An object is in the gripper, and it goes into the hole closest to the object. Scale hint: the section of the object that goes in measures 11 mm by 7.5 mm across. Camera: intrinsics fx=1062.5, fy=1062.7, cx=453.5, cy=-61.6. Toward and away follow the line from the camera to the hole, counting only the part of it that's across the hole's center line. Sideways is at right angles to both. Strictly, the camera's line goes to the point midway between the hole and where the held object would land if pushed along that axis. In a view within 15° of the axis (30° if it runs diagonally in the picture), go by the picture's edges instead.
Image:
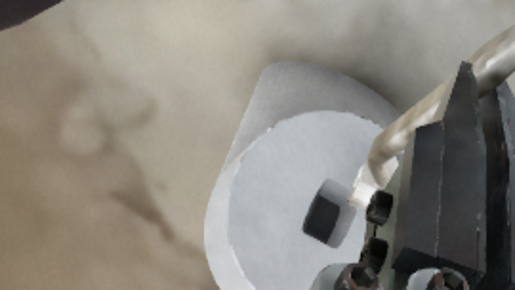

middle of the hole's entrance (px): (331, 213)
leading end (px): (361, 194)
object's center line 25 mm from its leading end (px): (397, 167)
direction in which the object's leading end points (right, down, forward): [-0.40, 0.44, 0.80]
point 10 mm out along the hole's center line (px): (343, 206)
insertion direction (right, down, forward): [-0.39, 0.37, 0.84]
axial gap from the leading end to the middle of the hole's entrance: 2.5 mm
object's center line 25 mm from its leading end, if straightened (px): (395, 175)
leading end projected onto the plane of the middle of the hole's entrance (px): (358, 195)

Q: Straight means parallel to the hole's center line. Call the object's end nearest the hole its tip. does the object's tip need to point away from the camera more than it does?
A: yes

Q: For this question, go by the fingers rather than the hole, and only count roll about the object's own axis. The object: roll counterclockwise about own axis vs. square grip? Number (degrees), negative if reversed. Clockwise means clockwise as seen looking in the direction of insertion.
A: -5.6

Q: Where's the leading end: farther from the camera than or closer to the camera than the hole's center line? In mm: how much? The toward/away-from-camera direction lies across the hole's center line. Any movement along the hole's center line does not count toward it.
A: 8.4 mm farther

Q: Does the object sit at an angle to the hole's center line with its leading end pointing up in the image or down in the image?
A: down

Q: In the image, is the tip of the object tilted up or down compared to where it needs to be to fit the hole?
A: down
